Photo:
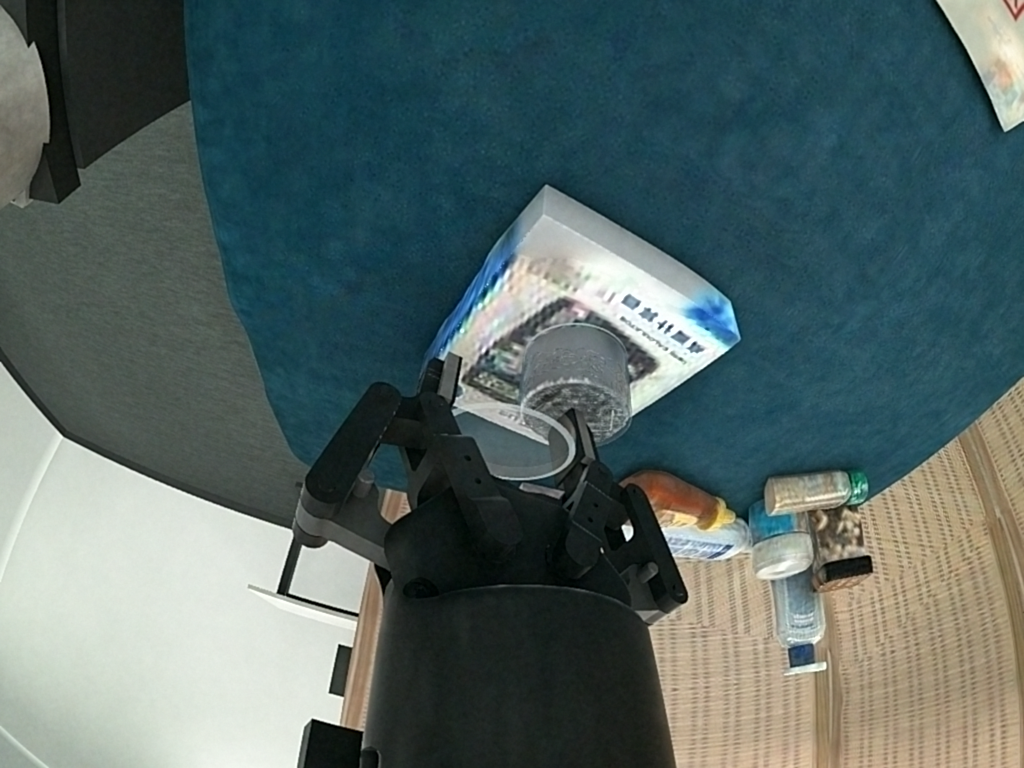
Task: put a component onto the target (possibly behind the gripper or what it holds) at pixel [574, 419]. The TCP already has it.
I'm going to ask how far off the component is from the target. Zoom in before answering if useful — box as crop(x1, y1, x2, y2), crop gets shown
crop(270, 210, 640, 580)
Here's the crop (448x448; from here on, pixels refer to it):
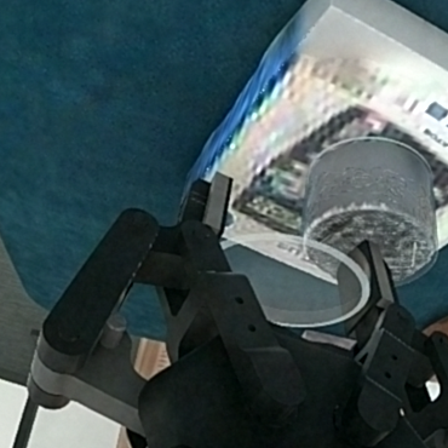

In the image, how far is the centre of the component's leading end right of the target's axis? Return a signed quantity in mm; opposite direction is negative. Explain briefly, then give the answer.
Leading end at (287,270), target at (368,254)
Gap along the axis ≈ 23.5 mm
Pushed straight on, it lands at (293,219)
Its miss has a component of 76.8 px left
Scale that way ≈ 2.53 px/mm
Offset = 76.8 / 2.53 = 30.4 mm
Final answer: -30.4

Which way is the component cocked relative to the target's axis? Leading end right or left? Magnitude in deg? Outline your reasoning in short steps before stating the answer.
Leading end at (287,270)
10 mm back along its center line: (282,294)
If it were straight, that would be at (283,294)
The difference has a component of 0.9 px left
At about 2.88 px/mm, that's 0.9 / 2.88 = 0.3 mm
Its back end leans asin(0.3 / 10) = 2° that way, so its leading end points right
Final answer: right, 2 deg

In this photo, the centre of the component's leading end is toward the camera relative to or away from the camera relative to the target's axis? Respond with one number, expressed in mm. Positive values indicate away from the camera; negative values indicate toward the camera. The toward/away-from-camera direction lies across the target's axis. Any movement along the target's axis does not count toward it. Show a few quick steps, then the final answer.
Leading end at (287,270), target at (368,254)
Gap along the axis ≈ 23.5 mm
Pushed straight on, it lands at (293,219)
Its miss has a component of 29.2 px toward the camera
Scale that way ≈ 1.51 px/mm
Offset = 29.2 / 1.51 = 19.3 mm
Final answer: -19.3

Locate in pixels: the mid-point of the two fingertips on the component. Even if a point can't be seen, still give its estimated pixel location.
(288,228)

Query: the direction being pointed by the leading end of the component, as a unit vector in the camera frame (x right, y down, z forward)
[0.14, -0.76, 0.63]

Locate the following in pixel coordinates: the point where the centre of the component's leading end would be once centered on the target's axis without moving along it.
(366,303)
